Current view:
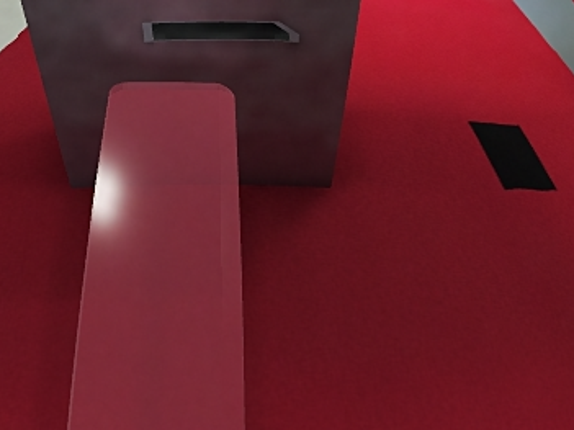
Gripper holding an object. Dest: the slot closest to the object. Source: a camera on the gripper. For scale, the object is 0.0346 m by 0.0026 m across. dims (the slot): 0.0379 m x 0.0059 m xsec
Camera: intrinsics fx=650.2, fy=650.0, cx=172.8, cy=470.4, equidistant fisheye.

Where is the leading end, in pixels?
(172, 85)

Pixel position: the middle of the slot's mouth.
(221, 30)

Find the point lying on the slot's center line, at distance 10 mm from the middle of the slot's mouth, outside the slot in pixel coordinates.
(221, 48)

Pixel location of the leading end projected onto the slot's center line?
(221, 45)

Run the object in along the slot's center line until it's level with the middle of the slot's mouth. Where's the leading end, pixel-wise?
(173, 69)

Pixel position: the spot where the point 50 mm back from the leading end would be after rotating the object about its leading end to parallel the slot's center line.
(162, 207)

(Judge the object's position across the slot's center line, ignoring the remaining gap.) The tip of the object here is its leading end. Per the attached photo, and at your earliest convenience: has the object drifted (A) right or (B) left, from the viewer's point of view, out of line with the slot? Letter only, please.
B

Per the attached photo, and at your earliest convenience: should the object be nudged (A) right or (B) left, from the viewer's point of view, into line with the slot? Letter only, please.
A

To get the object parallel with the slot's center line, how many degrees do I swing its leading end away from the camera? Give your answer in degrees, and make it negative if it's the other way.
+1.7

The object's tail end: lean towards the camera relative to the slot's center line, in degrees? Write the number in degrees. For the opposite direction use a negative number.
-1.7

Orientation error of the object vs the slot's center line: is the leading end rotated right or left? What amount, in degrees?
left, 1.0°

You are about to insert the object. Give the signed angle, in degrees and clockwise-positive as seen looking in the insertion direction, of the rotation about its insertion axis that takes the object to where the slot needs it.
-3.4°

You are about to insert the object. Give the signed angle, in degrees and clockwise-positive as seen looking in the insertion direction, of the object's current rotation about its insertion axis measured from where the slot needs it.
+3.4°

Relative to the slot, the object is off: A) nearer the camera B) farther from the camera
B

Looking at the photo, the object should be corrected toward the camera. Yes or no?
Yes
